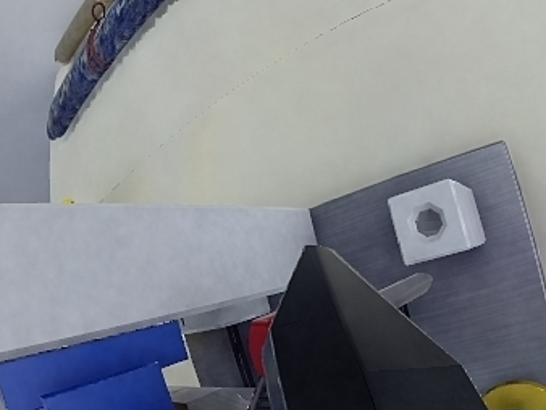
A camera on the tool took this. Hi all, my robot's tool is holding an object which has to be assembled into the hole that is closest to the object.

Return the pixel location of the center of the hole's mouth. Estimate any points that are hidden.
(426, 222)
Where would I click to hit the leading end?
(429, 278)
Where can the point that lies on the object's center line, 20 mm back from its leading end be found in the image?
(393, 296)
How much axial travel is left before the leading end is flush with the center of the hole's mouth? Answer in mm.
4.6 mm
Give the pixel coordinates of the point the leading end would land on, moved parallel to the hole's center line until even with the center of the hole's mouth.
(433, 276)
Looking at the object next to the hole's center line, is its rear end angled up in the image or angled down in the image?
Down
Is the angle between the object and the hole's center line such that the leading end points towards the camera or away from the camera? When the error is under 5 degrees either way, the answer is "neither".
Towards
